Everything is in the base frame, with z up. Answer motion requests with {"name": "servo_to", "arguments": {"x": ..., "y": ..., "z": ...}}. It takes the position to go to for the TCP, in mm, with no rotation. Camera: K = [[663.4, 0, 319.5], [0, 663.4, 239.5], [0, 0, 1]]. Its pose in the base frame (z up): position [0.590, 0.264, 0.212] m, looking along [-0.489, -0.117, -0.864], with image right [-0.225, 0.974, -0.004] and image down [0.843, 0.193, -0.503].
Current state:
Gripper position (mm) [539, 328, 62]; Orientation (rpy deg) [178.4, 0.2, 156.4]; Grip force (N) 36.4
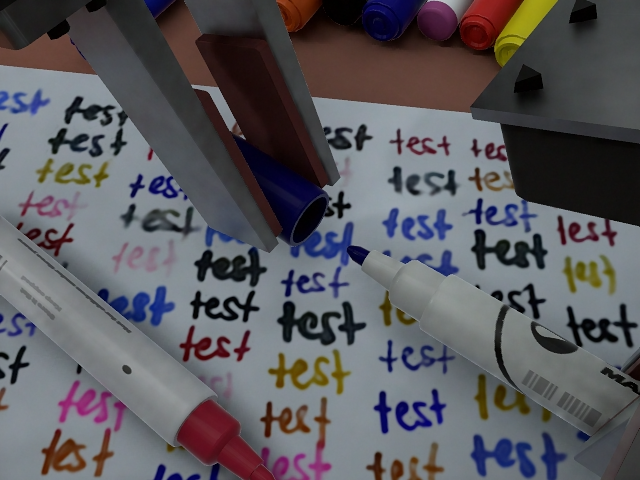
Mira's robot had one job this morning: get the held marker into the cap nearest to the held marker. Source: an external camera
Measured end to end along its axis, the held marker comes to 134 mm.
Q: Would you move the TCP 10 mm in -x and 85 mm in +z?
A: {"name": "servo_to", "arguments": {"x": 529, "y": 328, "z": 147}}
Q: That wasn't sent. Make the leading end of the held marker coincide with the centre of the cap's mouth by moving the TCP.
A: {"name": "servo_to", "arguments": {"x": 538, "y": 318, "z": 71}}
